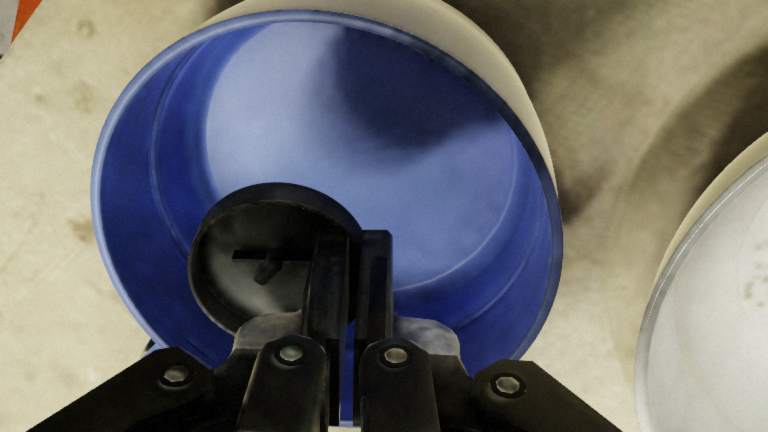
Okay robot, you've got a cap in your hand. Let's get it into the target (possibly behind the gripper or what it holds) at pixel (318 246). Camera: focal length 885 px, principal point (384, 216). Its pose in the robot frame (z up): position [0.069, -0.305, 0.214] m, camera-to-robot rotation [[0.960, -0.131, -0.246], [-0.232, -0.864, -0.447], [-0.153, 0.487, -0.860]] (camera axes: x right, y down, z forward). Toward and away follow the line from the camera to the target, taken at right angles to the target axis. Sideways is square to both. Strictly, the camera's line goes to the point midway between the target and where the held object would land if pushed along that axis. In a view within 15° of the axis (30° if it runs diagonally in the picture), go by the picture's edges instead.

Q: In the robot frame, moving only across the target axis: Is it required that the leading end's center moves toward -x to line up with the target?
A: No
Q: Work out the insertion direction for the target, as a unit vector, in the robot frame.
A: [0.00, 0.00, -1.00]
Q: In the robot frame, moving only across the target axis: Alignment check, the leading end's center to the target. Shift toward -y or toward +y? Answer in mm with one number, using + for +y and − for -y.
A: -2
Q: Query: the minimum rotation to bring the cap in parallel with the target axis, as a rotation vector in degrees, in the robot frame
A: [-4, -7, 0]
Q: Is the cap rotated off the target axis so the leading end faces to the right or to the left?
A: Left
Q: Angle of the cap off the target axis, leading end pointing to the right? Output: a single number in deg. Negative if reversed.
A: -8.4
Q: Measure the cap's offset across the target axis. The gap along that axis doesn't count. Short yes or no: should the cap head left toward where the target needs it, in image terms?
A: No
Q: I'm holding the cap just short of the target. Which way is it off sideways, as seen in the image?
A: Left.
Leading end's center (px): (282, 256)
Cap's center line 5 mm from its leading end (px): (280, 270)
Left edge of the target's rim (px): (105, 151)
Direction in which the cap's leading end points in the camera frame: [0.01, -0.52, 0.85]
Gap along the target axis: 6 mm
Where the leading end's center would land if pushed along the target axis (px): (289, 241)
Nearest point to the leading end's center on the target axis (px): (312, 262)
